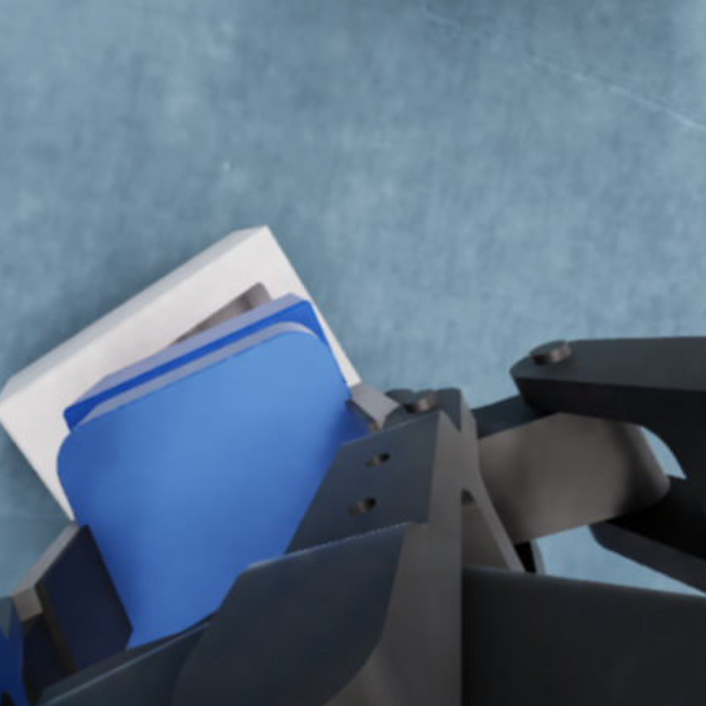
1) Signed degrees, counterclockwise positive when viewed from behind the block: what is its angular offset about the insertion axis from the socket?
-9
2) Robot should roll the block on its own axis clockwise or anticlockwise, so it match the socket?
anticlockwise
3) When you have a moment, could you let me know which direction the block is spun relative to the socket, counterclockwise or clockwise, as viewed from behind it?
Clockwise
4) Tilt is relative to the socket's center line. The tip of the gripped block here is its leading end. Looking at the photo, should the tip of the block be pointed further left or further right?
It should be pointed further left.
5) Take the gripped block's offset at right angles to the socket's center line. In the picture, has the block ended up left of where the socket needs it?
Yes
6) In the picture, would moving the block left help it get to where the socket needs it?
No
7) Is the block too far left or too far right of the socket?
left
